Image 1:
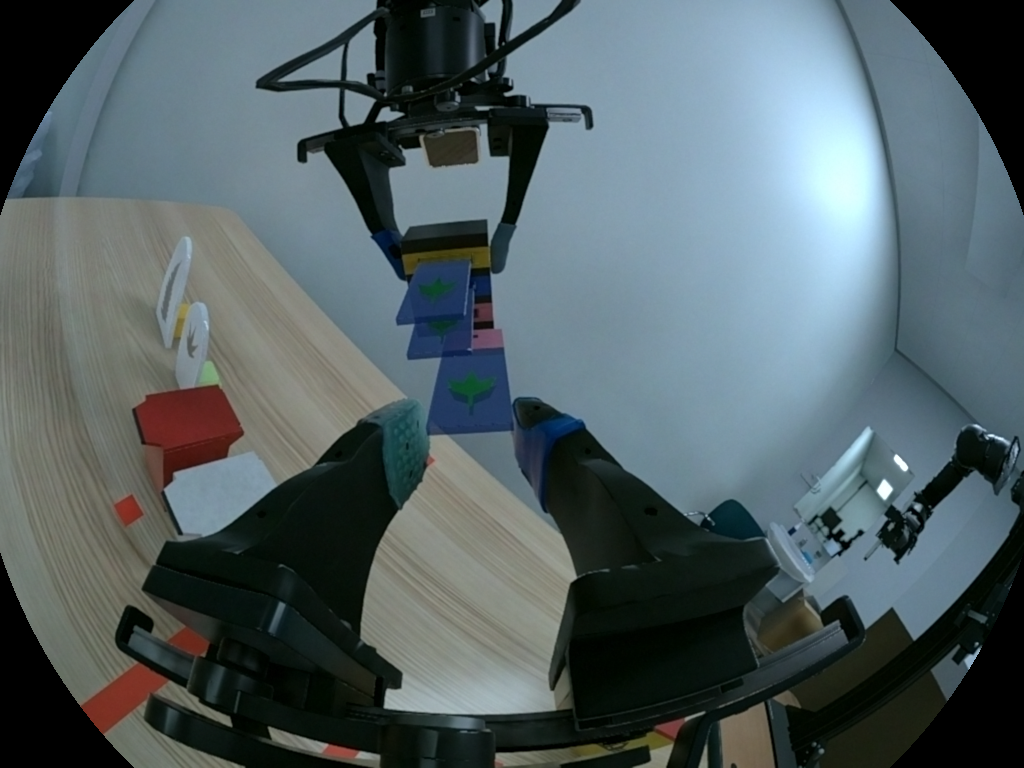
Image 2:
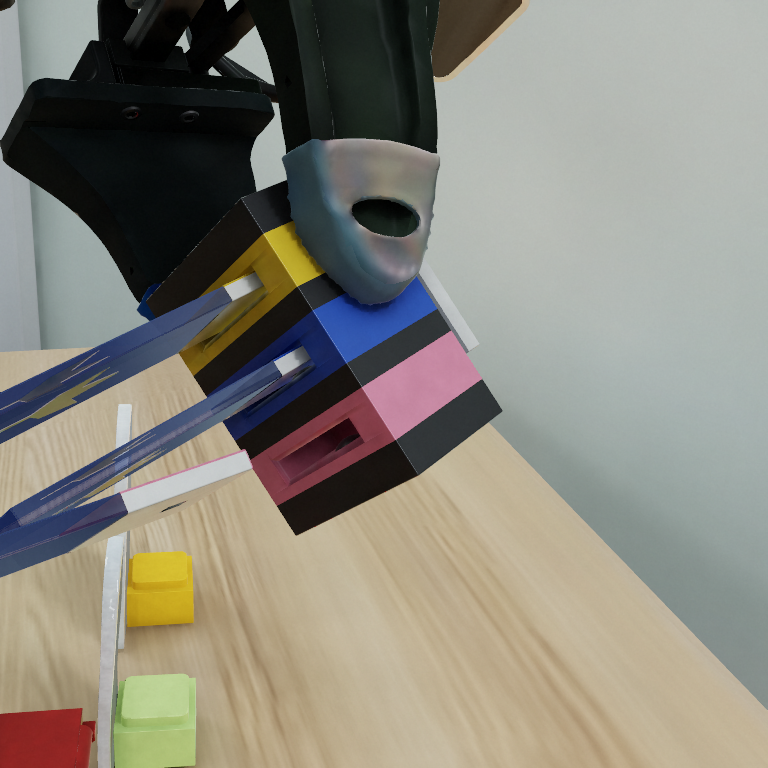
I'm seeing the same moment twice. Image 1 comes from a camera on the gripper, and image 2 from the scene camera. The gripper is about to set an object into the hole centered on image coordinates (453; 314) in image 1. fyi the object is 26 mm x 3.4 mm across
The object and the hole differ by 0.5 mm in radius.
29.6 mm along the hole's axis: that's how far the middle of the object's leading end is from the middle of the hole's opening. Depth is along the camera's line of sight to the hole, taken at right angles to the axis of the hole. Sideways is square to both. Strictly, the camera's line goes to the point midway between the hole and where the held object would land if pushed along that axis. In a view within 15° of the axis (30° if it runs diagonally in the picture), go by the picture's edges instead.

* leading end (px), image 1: [474, 333]
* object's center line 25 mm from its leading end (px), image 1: [473, 355]
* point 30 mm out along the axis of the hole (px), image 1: [449, 345]
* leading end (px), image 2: [213, 480]
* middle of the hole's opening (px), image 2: [316, 450]
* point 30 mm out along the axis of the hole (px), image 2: [197, 529]
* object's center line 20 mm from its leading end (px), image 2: [103, 520]
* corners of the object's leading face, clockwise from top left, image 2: [176, 492], [246, 447], [254, 468], [183, 510]
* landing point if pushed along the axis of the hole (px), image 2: [334, 403]
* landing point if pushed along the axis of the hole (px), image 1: [475, 303]
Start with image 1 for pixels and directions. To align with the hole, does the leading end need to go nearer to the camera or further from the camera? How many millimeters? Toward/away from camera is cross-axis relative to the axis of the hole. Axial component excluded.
7.9 mm further
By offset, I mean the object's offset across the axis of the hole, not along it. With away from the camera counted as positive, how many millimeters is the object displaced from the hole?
-7.9 mm
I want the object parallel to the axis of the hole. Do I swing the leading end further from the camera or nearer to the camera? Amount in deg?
11° nearer
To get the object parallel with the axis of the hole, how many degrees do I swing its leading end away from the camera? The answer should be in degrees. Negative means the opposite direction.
-11
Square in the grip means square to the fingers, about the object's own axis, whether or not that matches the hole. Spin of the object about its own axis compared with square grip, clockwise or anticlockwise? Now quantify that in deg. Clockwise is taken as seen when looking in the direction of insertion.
0°
